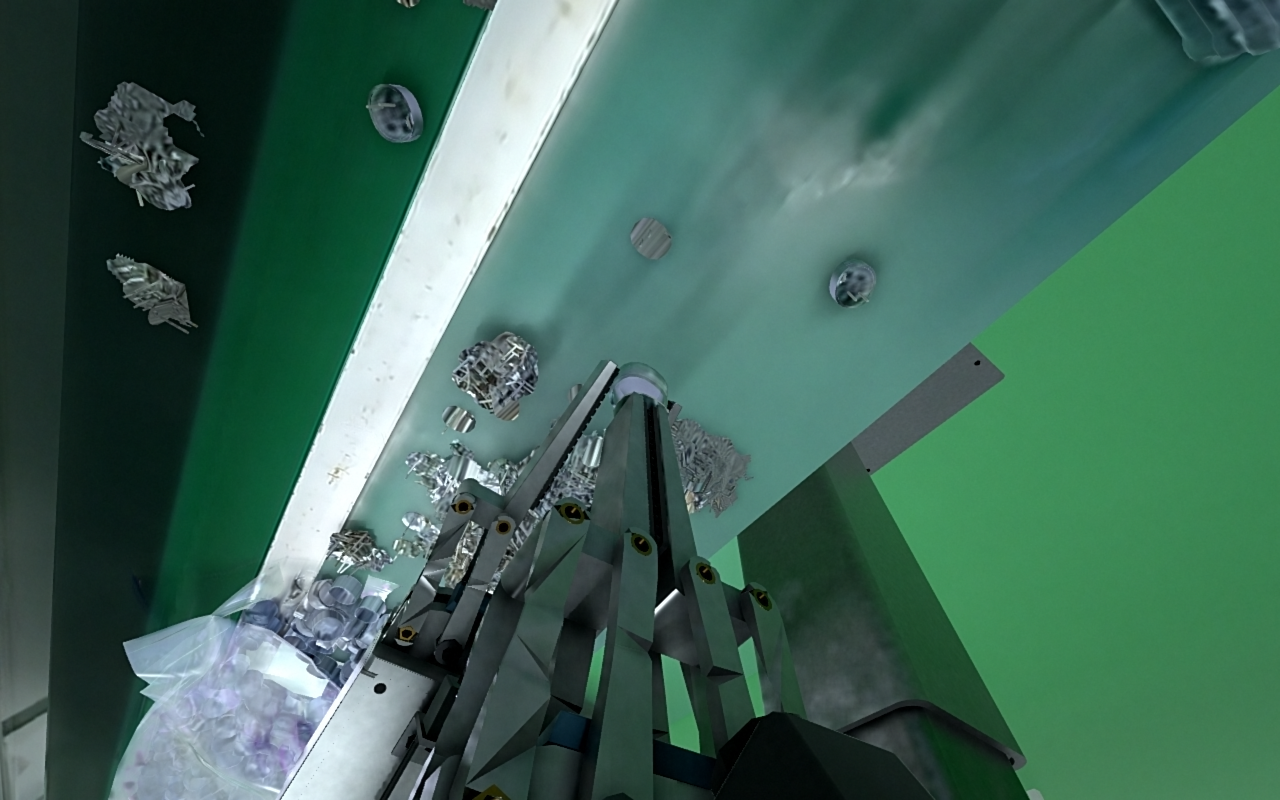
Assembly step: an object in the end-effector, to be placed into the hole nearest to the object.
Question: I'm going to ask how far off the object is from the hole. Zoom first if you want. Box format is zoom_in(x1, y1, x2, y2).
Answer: zoom_in(570, 330, 700, 460)
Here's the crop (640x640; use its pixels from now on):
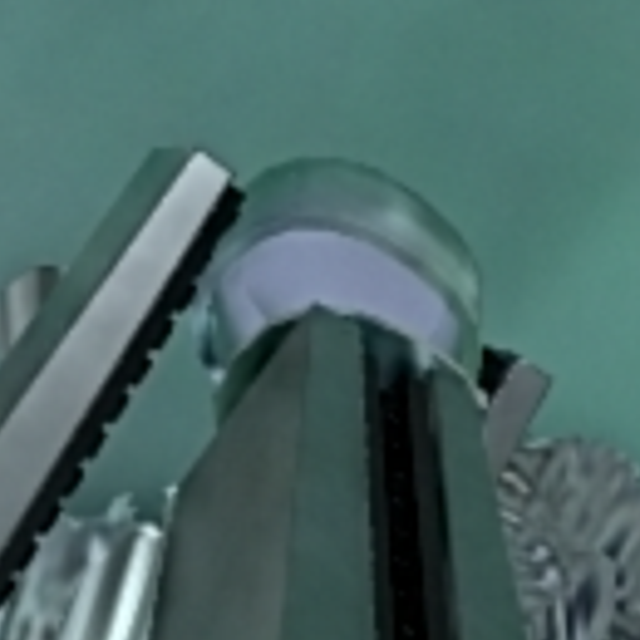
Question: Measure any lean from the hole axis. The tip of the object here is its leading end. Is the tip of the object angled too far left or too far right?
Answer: Too far left
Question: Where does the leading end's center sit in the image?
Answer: (350, 418)
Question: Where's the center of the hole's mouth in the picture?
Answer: (335, 341)
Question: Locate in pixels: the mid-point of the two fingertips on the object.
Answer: (324, 461)
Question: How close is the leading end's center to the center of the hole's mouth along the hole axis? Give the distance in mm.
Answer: 12.6 mm
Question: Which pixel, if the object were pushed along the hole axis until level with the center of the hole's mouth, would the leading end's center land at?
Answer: (358, 343)
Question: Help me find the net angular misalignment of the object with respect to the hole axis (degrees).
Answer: 4°
